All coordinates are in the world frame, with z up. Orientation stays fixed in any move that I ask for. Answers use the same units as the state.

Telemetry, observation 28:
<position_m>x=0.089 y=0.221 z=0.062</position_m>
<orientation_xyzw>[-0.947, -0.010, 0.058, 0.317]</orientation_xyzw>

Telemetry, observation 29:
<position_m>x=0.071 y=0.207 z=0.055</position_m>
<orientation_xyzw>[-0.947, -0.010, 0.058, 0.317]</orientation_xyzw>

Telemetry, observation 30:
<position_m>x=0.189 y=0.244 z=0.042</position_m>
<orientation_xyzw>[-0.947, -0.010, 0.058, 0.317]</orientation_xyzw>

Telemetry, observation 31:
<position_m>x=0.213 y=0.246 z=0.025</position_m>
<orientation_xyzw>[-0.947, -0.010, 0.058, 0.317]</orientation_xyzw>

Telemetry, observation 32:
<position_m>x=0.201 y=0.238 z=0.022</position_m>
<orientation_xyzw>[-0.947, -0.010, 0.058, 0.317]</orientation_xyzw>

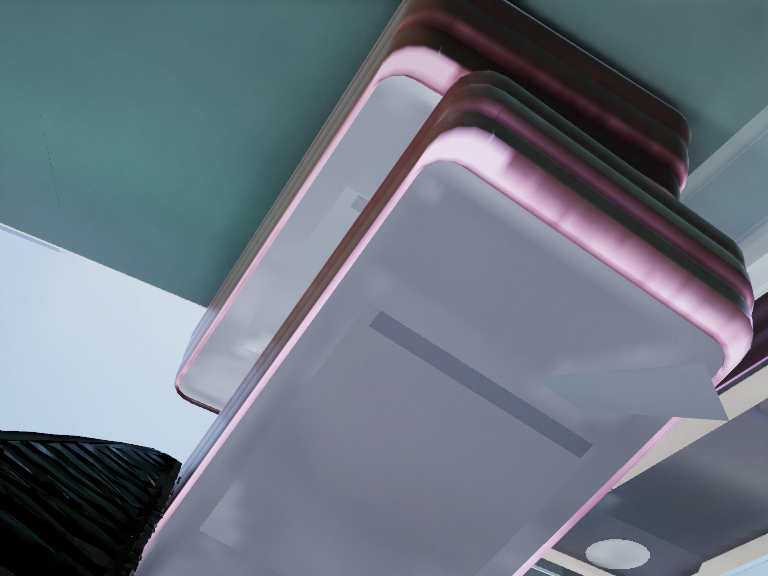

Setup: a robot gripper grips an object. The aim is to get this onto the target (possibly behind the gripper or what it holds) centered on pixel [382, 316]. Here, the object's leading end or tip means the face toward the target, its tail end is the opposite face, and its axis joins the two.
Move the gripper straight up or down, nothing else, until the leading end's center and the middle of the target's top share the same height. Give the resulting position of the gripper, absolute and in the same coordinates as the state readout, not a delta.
x=0.201 y=0.238 z=0.001
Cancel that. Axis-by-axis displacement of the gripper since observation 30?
x=0.012 y=-0.006 z=-0.020
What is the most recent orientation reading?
[-0.947, -0.010, 0.058, 0.317]
